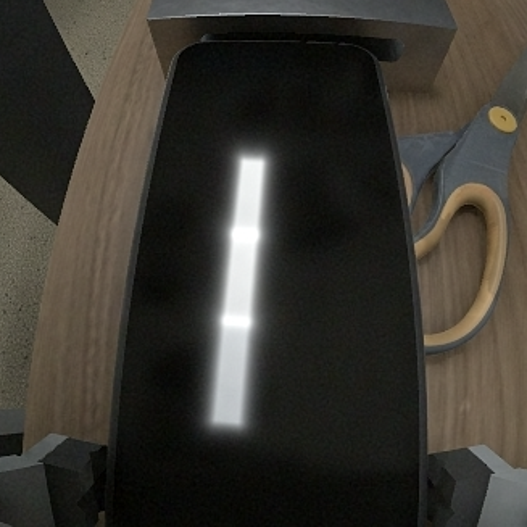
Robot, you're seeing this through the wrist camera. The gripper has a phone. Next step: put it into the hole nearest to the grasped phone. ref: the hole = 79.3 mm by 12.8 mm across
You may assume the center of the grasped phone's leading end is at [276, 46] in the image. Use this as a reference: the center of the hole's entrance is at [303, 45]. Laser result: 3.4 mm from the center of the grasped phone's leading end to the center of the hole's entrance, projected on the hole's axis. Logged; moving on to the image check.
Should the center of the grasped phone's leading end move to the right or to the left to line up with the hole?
right
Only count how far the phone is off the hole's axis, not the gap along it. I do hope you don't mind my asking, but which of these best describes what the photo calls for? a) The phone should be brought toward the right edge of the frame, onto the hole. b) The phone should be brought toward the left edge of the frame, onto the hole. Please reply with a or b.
a
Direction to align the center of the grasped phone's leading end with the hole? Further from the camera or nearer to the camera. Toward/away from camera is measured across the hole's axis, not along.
further
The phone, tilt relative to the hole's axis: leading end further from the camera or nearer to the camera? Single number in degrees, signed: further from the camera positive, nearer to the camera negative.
4
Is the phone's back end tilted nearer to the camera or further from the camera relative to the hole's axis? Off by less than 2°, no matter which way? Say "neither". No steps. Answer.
nearer
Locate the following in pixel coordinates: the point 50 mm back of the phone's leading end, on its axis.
[275, 152]
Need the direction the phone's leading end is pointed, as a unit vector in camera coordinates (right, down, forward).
[0.03, -0.89, 0.45]
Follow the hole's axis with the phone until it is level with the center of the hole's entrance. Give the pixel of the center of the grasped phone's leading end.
[276, 40]
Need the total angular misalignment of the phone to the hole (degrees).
4°
